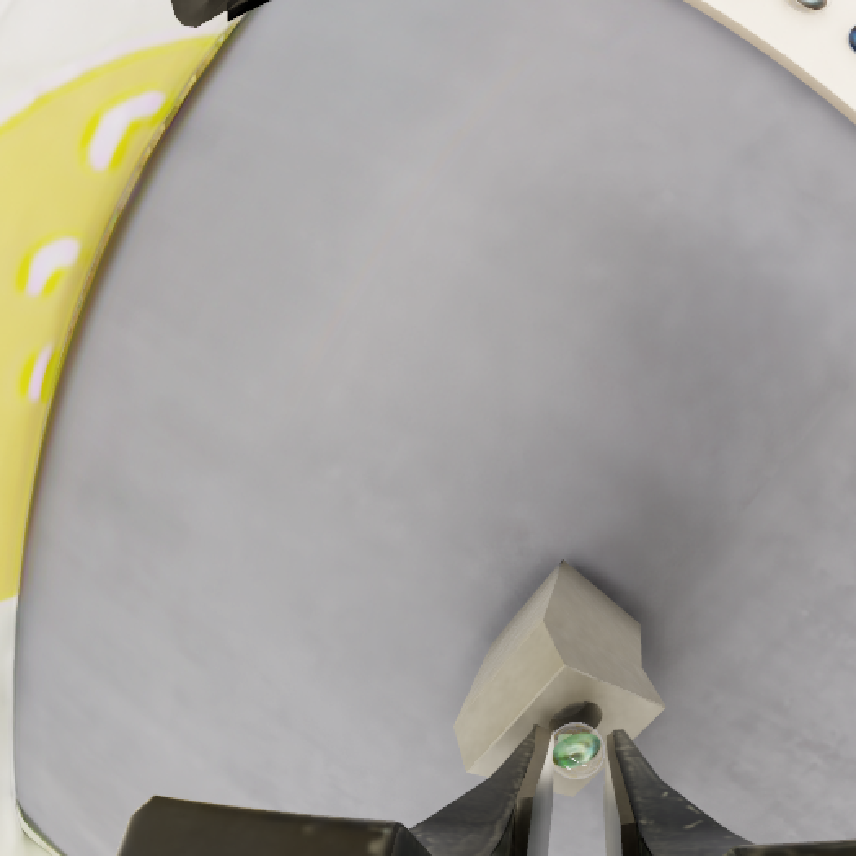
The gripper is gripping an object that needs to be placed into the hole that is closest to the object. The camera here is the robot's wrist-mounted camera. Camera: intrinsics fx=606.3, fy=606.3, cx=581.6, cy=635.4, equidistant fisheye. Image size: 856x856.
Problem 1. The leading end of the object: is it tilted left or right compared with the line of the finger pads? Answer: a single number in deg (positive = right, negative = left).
-20
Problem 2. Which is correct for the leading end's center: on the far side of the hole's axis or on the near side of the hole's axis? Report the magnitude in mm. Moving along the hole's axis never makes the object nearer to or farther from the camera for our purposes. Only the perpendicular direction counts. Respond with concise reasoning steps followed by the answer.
Leading end at x=567, y=730, hole at x=575, y=722
Gap along the axis ≈ 2.6 mm
Pushed straight in, it lands at x=564, y=723
Its miss has a component of 4.1 px to the near side
Scale that way ≈ 2.37 px/mm
Offset = 4.1 / 2.37 = 1.7 mm
Answer: near side, 1.7 mm
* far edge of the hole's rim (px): x=582, y=737
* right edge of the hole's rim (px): x=601, y=710
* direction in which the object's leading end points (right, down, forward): [-0.32, -0.62, 0.72]
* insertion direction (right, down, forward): [-0.34, -0.63, 0.70]
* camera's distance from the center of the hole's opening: 15.7 cm
